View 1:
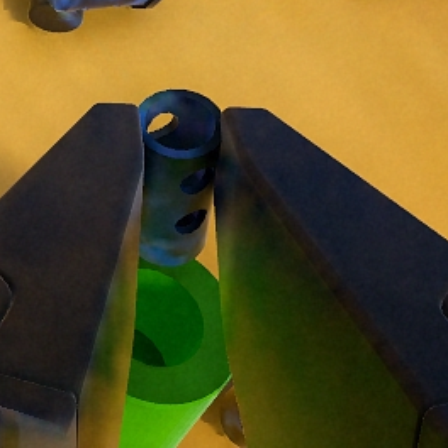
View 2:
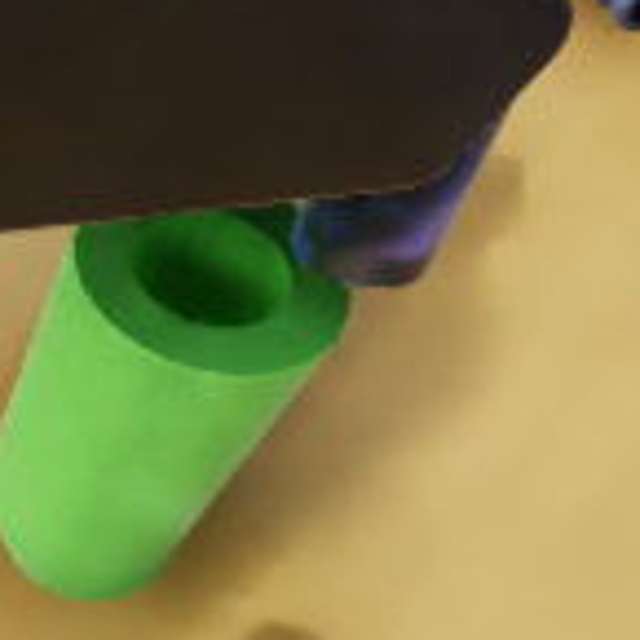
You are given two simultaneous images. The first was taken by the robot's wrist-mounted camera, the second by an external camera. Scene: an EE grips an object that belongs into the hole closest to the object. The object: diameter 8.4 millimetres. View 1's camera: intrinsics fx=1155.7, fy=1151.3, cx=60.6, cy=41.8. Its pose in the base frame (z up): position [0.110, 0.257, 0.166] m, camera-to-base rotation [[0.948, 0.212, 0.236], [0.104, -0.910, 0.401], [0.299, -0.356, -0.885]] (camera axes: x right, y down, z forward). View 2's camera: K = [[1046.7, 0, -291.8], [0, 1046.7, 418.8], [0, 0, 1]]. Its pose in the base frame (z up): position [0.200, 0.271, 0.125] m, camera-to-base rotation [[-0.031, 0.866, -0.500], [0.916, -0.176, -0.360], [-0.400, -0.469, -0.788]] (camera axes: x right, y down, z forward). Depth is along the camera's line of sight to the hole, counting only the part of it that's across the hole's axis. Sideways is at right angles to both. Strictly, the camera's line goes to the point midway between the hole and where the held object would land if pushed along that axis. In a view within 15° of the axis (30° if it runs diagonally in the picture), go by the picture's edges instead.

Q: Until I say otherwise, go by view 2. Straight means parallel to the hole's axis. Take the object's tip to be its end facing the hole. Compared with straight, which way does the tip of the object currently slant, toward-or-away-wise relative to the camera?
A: Toward the camera
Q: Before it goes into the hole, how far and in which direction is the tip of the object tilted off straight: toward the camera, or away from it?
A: 12.5° toward the camera
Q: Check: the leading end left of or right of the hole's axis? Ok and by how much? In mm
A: right, 7.6 mm
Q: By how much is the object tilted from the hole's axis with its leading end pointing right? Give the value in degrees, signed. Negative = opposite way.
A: +9.4
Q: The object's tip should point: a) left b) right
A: a
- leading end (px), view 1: (166, 233)
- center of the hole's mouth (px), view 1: (152, 316)
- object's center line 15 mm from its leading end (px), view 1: (177, 143)
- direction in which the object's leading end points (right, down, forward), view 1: [-0.01, 0.70, 0.72]
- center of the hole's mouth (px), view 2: (209, 266)
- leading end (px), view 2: (355, 257)
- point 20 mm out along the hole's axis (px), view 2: (344, 26)
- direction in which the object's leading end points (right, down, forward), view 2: [0.03, 0.74, 0.67]
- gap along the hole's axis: 2.5 mm
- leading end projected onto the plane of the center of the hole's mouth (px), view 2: (338, 280)
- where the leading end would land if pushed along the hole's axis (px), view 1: (158, 246)
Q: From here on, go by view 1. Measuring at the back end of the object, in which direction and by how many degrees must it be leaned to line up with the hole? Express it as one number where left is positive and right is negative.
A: -13.3°
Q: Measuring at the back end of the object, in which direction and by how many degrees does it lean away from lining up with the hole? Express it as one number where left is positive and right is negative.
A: +13.3°
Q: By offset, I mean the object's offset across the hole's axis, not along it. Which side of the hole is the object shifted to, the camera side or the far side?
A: The far side, 8.0 mm.
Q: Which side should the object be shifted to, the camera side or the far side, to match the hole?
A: The camera side, 8.0 mm.
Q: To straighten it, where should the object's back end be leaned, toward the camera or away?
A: It should be leaned away from the camera.
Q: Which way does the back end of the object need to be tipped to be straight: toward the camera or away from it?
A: The back end needs to be tipped away from the camera.
